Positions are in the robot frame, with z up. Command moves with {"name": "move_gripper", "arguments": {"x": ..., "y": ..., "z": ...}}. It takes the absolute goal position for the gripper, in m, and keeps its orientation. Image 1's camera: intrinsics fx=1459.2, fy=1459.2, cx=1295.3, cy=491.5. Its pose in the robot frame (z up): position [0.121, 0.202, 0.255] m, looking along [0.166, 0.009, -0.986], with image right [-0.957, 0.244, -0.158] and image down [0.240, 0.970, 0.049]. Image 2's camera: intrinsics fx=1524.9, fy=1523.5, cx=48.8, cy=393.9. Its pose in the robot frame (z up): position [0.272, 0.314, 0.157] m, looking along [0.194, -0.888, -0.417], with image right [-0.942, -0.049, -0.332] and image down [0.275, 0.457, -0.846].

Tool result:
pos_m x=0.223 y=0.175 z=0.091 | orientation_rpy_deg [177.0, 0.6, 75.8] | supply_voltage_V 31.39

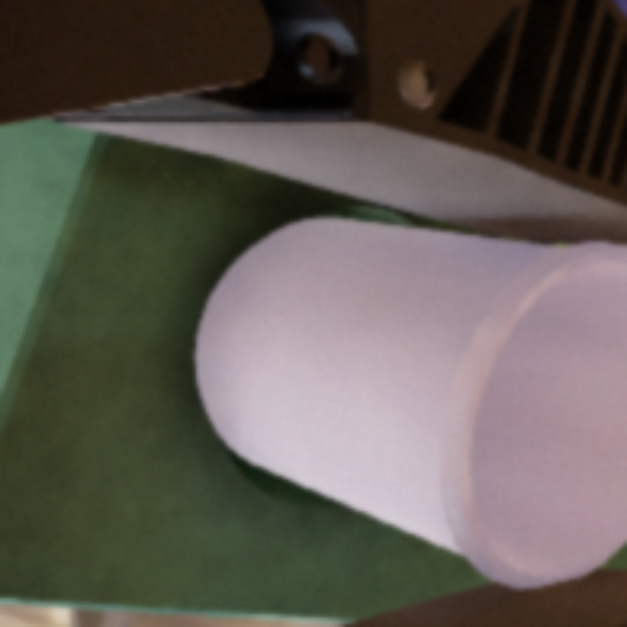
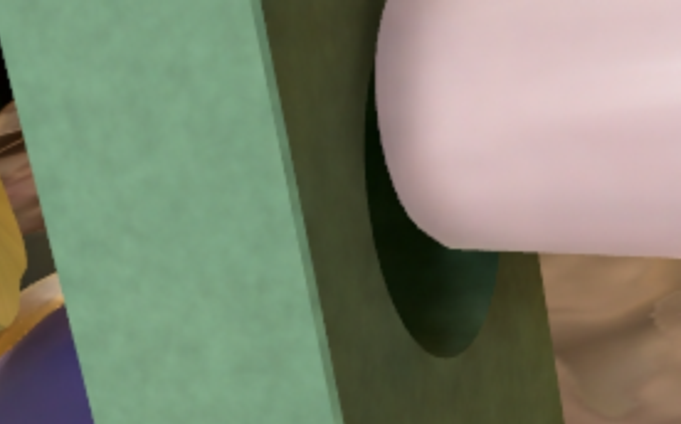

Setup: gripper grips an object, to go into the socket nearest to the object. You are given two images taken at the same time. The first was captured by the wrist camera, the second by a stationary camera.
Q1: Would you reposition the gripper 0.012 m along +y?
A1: {"name": "move_gripper", "arguments": {"x": 0.223, "y": 0.187, "z": 0.091}}
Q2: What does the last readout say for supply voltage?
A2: 31.39 V
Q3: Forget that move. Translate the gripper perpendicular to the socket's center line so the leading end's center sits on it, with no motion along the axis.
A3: {"name": "move_gripper", "arguments": {"x": 0.224, "y": 0.177, "z": 0.083}}
